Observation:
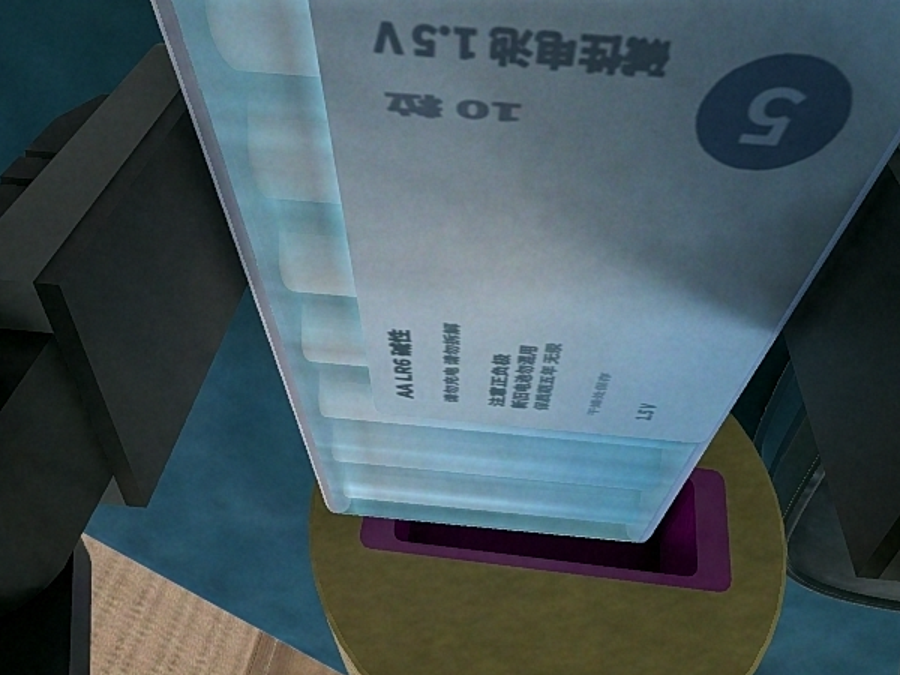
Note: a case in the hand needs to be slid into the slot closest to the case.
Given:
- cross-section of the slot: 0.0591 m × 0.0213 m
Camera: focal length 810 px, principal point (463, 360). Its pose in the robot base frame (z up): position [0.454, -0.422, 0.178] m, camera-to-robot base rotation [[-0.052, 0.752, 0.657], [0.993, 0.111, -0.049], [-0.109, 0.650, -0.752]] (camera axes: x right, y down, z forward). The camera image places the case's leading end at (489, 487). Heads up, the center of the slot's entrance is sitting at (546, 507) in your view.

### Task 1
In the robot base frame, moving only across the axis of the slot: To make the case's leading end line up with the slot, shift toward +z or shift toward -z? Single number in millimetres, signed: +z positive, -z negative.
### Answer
-7.5
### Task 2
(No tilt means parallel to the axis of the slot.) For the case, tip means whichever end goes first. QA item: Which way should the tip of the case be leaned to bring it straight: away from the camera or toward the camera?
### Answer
The tip should be leaned 3° toward the camera.
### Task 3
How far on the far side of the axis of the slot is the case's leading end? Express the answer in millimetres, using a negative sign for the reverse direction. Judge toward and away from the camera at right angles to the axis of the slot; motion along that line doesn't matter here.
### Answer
-8.8
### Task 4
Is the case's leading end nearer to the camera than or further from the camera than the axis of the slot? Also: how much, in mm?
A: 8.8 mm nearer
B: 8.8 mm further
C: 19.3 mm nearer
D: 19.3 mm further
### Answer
A
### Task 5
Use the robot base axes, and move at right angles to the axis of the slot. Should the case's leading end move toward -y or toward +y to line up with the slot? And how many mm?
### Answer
+y, 11.8 mm
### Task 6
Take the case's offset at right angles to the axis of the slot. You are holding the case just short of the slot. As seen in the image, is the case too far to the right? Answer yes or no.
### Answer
No
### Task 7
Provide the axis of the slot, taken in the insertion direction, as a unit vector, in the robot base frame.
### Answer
[0.97, 0.00, -0.25]
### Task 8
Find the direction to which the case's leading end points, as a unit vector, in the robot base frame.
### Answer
[0.95, 0.00, -0.31]
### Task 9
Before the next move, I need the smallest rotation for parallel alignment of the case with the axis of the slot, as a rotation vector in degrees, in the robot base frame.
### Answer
[0, -3, 0]
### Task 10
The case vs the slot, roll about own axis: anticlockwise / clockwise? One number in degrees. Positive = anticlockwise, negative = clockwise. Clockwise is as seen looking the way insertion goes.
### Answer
1
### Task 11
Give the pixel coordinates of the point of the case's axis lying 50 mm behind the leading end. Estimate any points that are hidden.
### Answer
(507, 329)
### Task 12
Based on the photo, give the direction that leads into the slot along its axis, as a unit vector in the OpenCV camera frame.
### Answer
[-0.02, 0.56, 0.83]
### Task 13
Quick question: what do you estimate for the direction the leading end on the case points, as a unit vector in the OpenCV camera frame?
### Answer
[-0.01, 0.51, 0.86]
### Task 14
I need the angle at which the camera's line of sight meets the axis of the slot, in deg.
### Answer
25°
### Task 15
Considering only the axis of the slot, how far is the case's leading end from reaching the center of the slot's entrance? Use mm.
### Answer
22.3 mm
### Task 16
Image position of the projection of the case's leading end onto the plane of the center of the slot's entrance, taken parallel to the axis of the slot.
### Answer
(484, 537)
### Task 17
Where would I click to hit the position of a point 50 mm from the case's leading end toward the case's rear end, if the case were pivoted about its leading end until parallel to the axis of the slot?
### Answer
(510, 309)
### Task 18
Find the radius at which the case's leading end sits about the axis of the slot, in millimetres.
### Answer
14.1 mm
